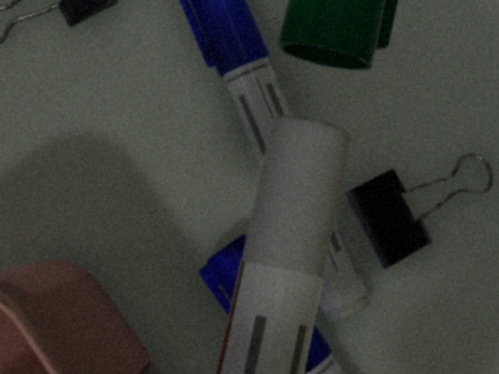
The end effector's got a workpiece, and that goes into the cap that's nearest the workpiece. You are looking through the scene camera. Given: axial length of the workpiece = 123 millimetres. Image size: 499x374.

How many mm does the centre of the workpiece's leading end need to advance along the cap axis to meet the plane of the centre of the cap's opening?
11.2 mm

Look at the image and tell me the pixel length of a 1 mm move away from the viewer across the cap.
1.2

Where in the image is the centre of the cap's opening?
(324, 56)

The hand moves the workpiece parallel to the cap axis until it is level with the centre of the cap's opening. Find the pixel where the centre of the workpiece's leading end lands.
(327, 59)

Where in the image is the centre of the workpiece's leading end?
(312, 124)

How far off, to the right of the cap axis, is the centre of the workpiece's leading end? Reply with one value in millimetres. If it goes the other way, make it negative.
0.6

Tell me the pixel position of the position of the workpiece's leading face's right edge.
(352, 133)

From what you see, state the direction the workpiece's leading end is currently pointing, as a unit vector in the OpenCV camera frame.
[0.21, -0.95, 0.24]

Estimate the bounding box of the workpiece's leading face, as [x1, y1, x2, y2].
[273, 114, 352, 134]

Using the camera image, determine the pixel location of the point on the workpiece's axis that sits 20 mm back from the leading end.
(287, 245)

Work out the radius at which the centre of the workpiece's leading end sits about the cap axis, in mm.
2.0 mm
